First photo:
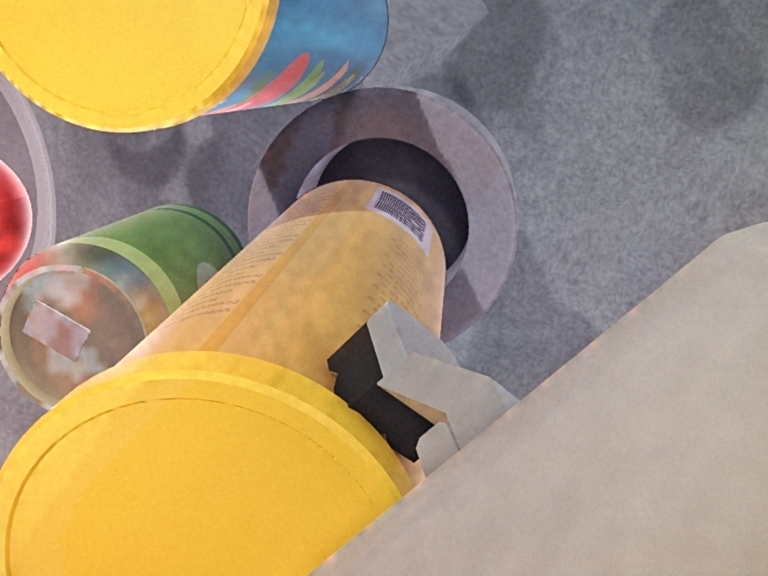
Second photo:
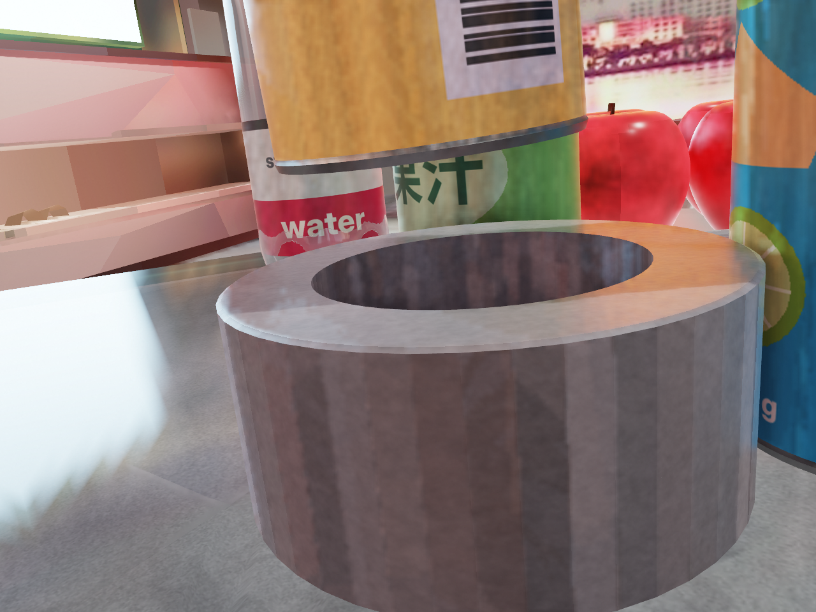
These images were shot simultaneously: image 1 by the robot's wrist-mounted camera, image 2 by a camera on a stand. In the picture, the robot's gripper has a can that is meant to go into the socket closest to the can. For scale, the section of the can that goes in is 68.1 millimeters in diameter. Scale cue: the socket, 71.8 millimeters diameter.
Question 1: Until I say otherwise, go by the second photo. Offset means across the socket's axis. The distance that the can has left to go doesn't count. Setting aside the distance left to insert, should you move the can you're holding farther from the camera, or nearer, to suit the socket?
Nearer
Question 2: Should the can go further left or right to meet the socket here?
right
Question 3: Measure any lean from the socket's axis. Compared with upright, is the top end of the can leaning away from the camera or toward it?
toward
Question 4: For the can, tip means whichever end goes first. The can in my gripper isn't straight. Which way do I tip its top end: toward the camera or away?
Away from the camera.
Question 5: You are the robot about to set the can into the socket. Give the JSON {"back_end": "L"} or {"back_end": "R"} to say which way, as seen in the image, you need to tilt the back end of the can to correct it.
{"back_end": "R"}
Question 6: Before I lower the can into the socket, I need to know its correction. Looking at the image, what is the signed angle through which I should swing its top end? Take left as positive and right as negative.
-3°
